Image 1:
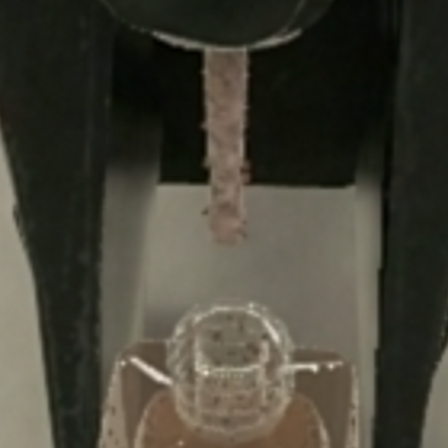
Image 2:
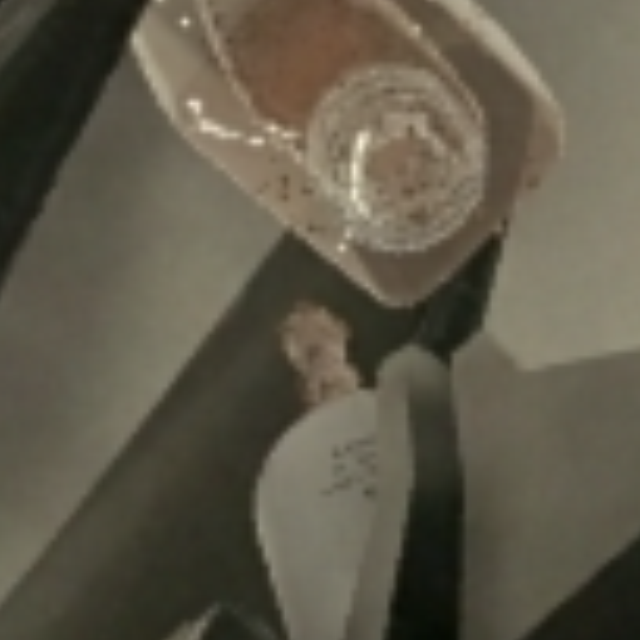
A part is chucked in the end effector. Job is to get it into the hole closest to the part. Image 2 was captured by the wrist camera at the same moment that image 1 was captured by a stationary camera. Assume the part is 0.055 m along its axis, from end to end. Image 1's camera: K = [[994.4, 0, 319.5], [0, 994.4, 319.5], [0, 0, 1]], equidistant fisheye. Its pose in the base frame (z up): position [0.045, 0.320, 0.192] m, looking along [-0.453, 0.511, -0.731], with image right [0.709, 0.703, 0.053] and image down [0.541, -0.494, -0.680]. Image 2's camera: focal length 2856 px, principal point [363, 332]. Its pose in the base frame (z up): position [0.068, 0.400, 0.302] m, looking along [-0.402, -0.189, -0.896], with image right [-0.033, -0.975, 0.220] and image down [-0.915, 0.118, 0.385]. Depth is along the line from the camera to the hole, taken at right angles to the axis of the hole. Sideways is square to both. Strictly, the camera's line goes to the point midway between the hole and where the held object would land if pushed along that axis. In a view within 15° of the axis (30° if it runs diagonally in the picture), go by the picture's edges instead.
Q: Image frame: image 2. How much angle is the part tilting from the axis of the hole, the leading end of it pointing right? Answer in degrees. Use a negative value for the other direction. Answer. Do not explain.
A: 3
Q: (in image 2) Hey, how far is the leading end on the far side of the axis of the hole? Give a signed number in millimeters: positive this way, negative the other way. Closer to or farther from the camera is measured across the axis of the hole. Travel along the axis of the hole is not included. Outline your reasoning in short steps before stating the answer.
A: Image 2: leading end at [306, 319], hole at [409, 179]
Image 1: leading end at [229, 240], hole at [231, 336]
Let g be the gap along the axis, d the offset away from image 2's camera, and s the offset to the right in image 2
s ≈ -11.0 mm
In image 2 it looks 3.8 mm out along the axis: 0.41 g + 0.91 d + 0.06 s = 3.8
In image 1 it looks 9.5 mm out along the axis: 0.67 g + 0.28 d - 0.69 s = 9.5
Solving: g = 1.0 mm, d = 4.5 mm
Answer: 4.5
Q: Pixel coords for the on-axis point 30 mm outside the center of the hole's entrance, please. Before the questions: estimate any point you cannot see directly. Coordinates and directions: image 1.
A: [227, 54]
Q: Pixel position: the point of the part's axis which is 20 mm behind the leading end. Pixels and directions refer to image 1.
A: [229, 62]
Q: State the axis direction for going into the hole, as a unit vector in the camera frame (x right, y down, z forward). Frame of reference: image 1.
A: [-0.05, 0.68, 0.73]
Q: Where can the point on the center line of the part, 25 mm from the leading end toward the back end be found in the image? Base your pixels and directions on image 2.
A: [370, 492]
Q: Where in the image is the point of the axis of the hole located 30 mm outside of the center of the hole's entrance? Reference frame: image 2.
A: [528, 351]
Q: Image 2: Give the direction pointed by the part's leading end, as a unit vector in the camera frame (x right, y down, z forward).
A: [-0.17, -0.43, 0.89]
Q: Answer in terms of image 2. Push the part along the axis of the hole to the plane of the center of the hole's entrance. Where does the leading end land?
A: [303, 313]
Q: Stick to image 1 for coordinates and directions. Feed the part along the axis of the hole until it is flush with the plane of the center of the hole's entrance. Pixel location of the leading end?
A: [229, 248]
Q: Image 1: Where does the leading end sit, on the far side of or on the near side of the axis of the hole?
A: far side
